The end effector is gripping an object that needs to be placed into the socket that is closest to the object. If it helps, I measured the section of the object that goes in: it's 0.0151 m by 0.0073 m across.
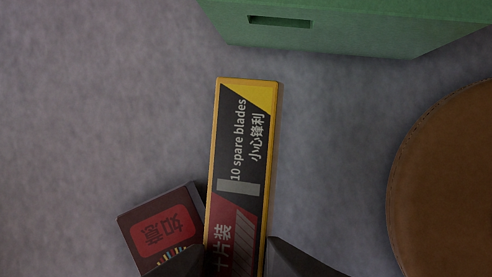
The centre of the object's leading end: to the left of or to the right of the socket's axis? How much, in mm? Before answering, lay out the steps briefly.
Leading end at [251, 79], socket at [280, 22]
Gap along the axis ≈ 14.5 mm
Pushed straight in, it lands at [256, 19]
Its miss has a component of 24.9 px left
Scale that way ≈ 4.14 px/mm
Offset = 24.9 / 4.14 = 6.0 mm
Final answer: Left, 6.0 mm
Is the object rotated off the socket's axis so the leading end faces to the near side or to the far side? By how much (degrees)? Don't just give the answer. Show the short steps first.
If it were straight, the object would be seen about 84° from end-on
It's seen about 88° from end-on
Its rear end leans 88 - 84 = 4° to the far side, so its leading end points to the near side
Final answer: Near side, 4 degrees
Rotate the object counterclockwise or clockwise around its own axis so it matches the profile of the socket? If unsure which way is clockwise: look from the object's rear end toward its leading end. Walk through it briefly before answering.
Across its leading end, its midline runs from [221, 77] to [281, 81]
Matched to the socket, that would run from [219, 76] to [282, 82]
So it's rolled about 11° counterclockwise
Final answer: Clockwise
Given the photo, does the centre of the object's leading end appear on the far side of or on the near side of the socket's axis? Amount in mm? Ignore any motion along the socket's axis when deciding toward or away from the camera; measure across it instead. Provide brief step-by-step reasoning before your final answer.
Leading end at [251, 79], socket at [280, 22]
Gap along the axis ≈ 14.5 mm
Pushed straight in, it lands at [256, 19]
Its miss has a component of 0.3 px to the near side
Scale that way ≈ 1.06 px/mm
Offset = 0.3 / 1.06 = 0.3 mm
Final answer: Near side, 0.3 mm
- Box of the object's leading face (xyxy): [215, 76, 284, 82]
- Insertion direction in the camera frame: [0.08, -1.00, 0.04]
